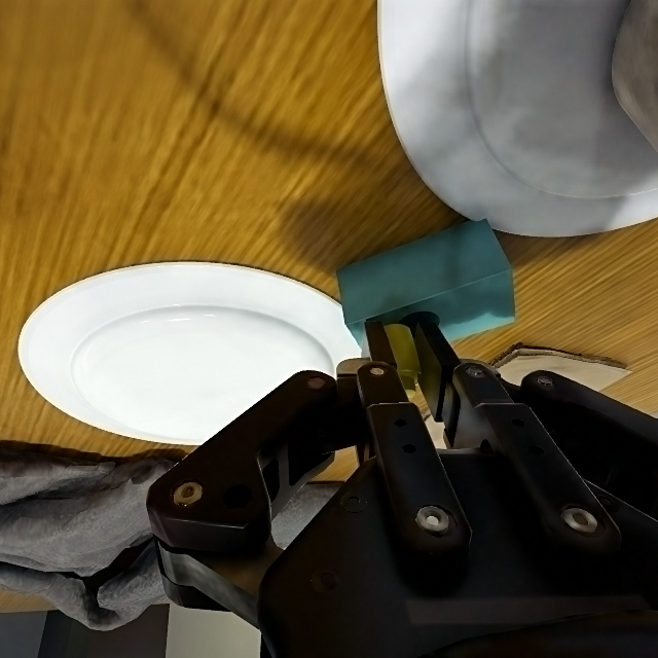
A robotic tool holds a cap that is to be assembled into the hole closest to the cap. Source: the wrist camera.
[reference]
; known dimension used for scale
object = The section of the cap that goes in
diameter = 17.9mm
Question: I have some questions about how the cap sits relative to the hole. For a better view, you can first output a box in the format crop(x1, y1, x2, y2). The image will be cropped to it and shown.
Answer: crop(320, 260, 470, 410)
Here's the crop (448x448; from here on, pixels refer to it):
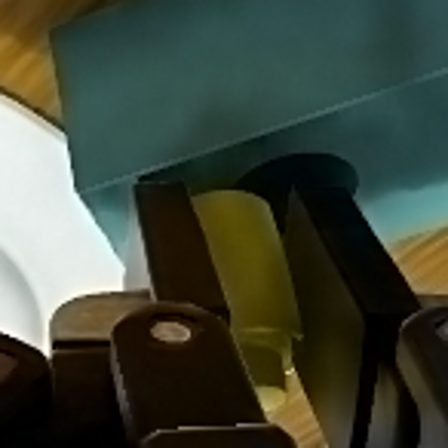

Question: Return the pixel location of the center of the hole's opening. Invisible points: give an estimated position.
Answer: (291, 195)

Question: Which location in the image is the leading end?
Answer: (215, 219)

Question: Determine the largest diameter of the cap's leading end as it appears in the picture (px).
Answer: 113

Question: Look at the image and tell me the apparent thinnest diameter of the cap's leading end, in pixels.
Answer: 57

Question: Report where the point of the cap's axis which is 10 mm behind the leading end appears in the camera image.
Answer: (227, 283)

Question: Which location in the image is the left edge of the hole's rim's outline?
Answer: (225, 212)

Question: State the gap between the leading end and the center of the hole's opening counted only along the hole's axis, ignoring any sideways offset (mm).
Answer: 3

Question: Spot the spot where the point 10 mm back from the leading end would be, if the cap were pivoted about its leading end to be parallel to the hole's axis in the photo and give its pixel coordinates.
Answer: (230, 280)

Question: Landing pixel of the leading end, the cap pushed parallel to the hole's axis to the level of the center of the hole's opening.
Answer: (211, 203)

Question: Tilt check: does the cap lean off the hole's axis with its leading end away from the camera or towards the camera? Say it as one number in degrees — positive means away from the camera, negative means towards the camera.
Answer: -4

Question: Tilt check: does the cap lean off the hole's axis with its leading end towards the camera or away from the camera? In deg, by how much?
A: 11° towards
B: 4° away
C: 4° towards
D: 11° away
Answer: C

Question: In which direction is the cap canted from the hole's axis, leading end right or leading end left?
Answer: right
